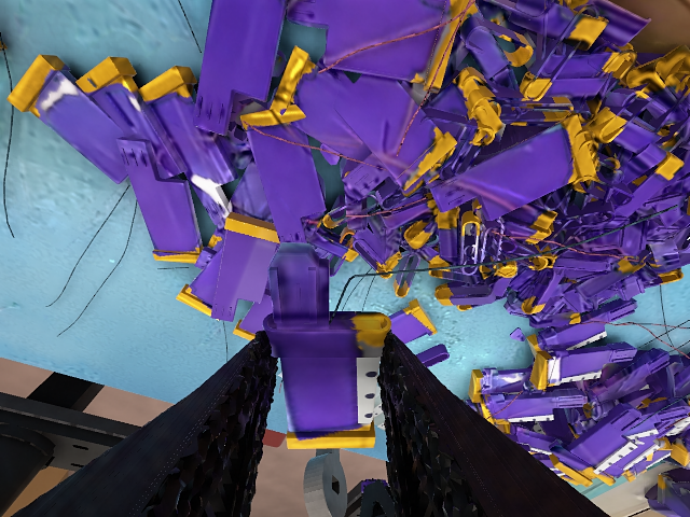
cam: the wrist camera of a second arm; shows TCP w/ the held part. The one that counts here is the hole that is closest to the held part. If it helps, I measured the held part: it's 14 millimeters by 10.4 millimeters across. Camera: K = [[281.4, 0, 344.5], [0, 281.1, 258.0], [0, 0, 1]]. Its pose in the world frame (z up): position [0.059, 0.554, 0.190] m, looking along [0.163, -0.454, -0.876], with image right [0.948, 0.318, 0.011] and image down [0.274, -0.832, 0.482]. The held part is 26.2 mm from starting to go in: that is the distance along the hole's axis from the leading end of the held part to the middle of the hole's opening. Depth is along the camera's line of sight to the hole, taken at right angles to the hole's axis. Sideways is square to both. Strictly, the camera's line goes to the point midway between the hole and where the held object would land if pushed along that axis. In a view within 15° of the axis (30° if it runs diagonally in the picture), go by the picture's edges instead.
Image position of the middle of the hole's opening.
(335, 485)
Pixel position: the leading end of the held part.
(362, 488)
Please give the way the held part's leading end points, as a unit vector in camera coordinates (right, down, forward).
[-0.95, 0.16, 0.26]
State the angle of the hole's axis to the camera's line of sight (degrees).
65 degrees
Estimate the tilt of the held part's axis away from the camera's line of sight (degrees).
75 degrees
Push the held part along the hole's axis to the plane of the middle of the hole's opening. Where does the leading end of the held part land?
(336, 494)
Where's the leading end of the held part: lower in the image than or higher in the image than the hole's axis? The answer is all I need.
Lower
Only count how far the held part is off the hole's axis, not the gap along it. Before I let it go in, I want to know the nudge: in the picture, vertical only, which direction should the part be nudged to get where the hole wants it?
Up
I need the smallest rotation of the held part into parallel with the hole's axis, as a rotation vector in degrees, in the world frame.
[-7, 7, 11]
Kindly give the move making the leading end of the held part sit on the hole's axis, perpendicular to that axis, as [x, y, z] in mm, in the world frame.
[-1.0, 1.0, -7.1]
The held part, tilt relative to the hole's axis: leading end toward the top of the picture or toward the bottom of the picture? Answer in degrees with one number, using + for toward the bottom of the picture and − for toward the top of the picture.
-13
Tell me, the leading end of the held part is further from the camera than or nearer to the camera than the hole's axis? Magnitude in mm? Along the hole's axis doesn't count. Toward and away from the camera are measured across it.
Unclear from this view: somewhere between 8.0 mm nearer and 2.0 mm further. I'd look again from closer, or from another side.
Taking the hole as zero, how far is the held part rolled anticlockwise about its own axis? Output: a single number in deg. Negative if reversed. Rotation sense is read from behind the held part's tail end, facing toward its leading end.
+3
